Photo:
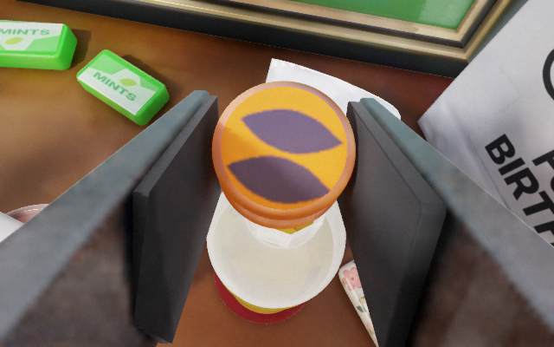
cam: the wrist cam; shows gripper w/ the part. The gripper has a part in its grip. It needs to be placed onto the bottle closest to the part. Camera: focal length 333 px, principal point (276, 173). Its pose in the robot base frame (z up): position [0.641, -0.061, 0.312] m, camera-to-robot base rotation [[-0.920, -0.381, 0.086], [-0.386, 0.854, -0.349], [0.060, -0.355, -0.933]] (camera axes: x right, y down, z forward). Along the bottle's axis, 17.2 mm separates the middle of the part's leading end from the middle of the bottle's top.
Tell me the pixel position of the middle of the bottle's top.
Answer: (287, 193)
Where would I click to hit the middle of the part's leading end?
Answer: (281, 165)
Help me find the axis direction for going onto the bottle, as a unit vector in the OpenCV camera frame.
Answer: [-0.06, 0.35, 0.93]
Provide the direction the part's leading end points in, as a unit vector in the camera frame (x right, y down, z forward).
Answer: [-0.02, 0.19, 0.98]
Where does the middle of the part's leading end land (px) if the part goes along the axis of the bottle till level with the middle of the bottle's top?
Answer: (277, 186)
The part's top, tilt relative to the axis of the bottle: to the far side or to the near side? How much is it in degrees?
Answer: 10° to the near side
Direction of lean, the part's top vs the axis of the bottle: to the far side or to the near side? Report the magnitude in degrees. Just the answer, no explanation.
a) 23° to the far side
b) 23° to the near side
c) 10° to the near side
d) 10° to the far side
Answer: c
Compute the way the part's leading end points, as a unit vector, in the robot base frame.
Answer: [0.03, -0.17, -0.98]
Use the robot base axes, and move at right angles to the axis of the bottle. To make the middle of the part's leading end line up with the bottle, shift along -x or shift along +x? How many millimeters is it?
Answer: 3.9 mm -x
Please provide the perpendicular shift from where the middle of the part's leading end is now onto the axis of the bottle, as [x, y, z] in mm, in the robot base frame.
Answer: [-3.9, 1.1, 0.0]
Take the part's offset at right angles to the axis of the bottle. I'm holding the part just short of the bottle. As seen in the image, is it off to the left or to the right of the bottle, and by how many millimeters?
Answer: To the left, 3.7 mm
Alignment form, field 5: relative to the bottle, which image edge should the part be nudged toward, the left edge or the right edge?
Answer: Right edge
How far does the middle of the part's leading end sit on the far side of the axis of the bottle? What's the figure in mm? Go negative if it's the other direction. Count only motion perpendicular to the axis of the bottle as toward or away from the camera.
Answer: 1.7
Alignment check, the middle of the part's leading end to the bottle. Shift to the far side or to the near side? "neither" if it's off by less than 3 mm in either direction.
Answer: neither
